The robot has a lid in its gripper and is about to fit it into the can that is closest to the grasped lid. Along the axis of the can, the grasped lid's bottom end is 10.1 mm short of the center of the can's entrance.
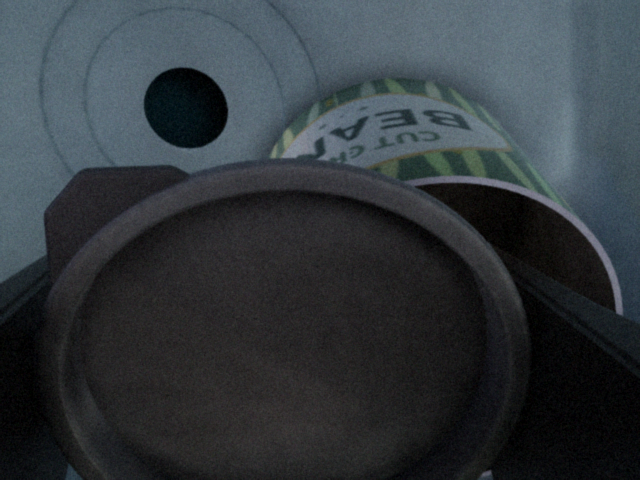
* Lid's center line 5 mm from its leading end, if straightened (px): (286, 371)

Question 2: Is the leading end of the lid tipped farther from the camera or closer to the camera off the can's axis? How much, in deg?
Closer, 1°
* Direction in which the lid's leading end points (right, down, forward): [-0.05, -0.48, 0.88]

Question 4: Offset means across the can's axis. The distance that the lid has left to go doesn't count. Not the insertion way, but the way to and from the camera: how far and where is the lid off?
12 mm too close to the camera
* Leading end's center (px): (286, 350)
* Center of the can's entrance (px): (434, 350)
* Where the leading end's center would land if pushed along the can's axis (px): (286, 311)
